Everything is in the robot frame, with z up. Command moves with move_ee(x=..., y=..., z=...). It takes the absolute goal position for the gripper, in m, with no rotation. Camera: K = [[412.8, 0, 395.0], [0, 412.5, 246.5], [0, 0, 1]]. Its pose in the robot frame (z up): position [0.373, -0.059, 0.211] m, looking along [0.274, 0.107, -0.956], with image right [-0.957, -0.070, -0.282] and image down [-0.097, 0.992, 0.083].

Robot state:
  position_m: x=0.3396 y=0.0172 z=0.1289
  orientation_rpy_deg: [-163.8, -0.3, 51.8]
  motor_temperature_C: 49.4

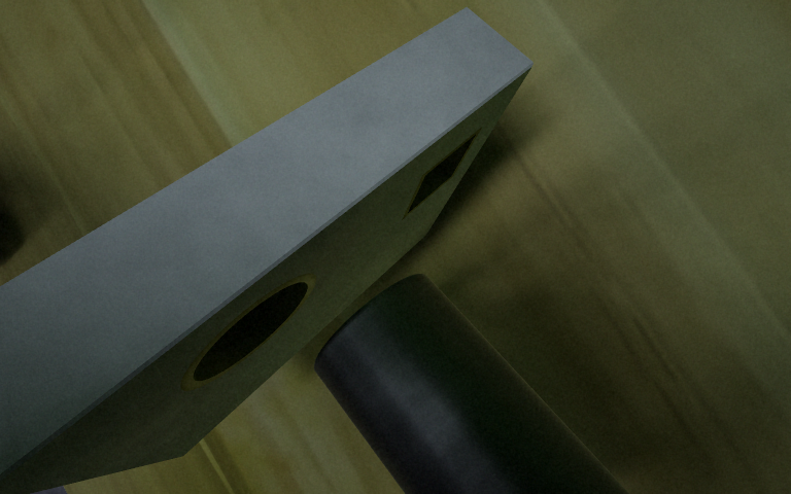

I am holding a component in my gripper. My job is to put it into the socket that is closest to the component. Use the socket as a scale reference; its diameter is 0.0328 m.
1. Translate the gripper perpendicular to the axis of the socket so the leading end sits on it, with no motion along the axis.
move_ee(x=0.3539, y=0.0352, z=0.1301)
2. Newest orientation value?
[-163.8, -0.3, 51.8]
